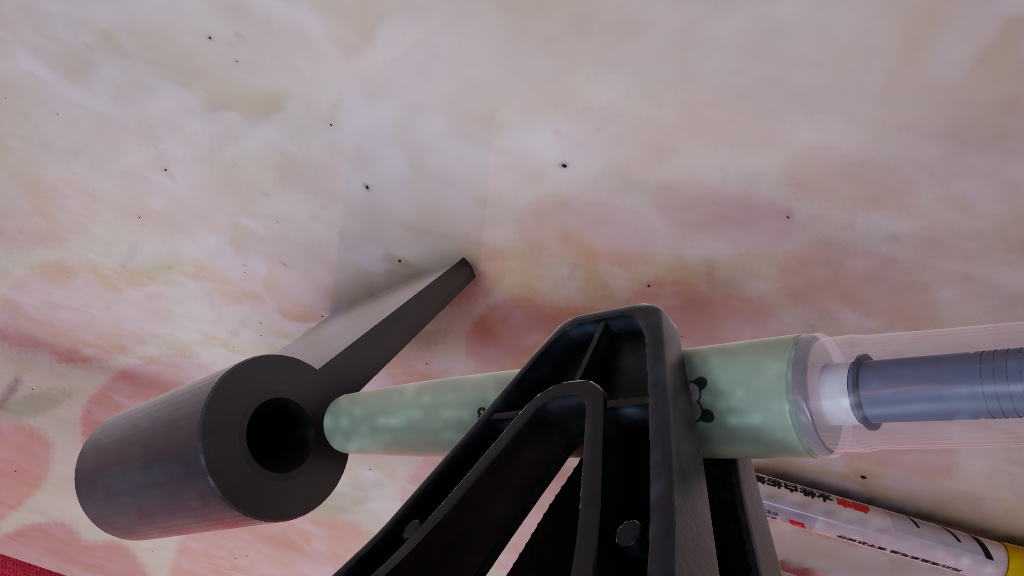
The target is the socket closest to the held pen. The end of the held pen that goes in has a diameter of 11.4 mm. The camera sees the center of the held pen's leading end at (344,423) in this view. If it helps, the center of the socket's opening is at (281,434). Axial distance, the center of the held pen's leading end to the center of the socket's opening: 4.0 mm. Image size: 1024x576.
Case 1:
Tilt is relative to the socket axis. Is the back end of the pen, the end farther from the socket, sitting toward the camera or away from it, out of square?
Toward the camera
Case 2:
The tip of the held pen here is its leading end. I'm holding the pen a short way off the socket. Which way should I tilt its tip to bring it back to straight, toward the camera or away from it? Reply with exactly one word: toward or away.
toward
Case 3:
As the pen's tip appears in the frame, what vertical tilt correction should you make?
Tip tilted down
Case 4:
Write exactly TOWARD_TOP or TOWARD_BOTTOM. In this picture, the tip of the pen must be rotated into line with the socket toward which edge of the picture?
TOWARD_BOTTOM
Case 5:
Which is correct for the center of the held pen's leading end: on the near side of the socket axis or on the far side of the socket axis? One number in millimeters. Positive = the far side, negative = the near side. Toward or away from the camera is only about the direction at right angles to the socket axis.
9.5
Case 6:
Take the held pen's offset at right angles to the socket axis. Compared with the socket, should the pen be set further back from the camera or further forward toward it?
Further forward
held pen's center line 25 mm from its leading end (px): (441,417)
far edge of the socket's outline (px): (313,426)
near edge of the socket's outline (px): (247,444)
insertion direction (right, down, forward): [-0.73, 0.27, 0.63]
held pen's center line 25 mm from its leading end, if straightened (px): (443,397)
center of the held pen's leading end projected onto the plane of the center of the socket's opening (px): (331,427)
